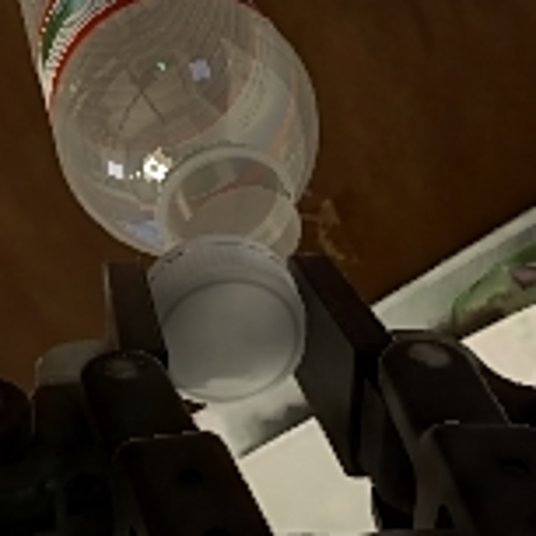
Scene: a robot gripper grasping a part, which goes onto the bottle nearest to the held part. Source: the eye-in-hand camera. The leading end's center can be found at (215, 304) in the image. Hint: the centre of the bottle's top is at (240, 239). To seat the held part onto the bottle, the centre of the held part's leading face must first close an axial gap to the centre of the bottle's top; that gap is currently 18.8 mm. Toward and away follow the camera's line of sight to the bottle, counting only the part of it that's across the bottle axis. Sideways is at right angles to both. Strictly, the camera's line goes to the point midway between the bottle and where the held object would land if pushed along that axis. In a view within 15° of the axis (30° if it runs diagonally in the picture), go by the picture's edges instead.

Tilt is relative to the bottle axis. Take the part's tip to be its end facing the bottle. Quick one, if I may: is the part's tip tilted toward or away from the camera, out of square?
Away

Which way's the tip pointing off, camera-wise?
Away from the camera.
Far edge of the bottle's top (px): (260, 283)
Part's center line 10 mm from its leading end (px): (226, 335)
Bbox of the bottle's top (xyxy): [179, 185, 301, 289]
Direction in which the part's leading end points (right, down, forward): [-0.03, -0.36, 0.93]
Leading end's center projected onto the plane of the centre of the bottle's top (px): (190, 244)
